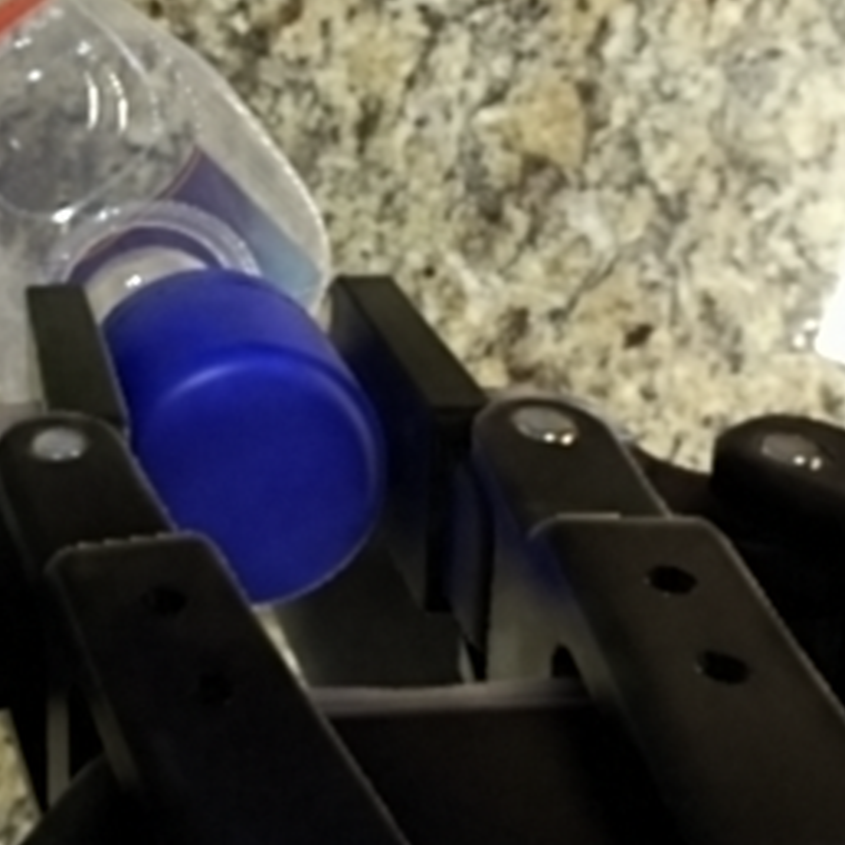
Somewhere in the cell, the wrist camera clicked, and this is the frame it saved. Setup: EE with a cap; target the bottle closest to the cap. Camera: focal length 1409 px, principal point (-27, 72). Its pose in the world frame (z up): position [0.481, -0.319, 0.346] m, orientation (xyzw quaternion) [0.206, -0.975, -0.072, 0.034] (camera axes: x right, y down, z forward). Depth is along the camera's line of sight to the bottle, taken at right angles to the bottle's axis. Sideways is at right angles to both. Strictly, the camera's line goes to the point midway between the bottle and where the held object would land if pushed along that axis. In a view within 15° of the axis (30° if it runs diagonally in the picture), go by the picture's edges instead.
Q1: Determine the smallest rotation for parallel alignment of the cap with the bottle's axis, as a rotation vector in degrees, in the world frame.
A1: [3, 2, 0]
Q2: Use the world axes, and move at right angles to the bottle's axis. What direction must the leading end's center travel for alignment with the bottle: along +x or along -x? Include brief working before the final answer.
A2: Move right ≈ -2.0 mm, along [-0.63, -0.78, 0.00]
Move to the far side ≈ 0.5 mm, along [-0.78, 0.63, 0.00]
x: -2.0 × -0.63 + 0.5 × -0.78 = 0.9 mm
Answer: +x
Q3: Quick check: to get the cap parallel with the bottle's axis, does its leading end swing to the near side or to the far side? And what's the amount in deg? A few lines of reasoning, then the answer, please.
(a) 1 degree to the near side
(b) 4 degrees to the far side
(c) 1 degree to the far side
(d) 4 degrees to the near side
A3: If it were straight, the cap would be seen about 24° from end-on
It's seen about 28° from end-on
Its rear end leans 28 - 24 = 4° to the far side, so its leading end points to the near side
Answer: b
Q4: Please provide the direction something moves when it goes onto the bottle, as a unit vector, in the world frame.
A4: [0.00, 0.00, -1.00]
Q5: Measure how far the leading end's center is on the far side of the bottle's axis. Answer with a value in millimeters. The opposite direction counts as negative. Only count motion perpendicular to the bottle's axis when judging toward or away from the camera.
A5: -0.5
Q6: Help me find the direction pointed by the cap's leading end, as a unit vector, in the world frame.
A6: [0.04, -0.06, -1.00]
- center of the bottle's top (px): (172, 364)
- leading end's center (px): (203, 388)
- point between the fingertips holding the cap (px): (199, 352)
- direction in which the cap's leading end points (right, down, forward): [-0.05, -0.22, 0.97]
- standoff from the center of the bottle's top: 11.8 mm
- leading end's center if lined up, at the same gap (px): (190, 400)
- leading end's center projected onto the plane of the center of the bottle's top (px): (185, 353)
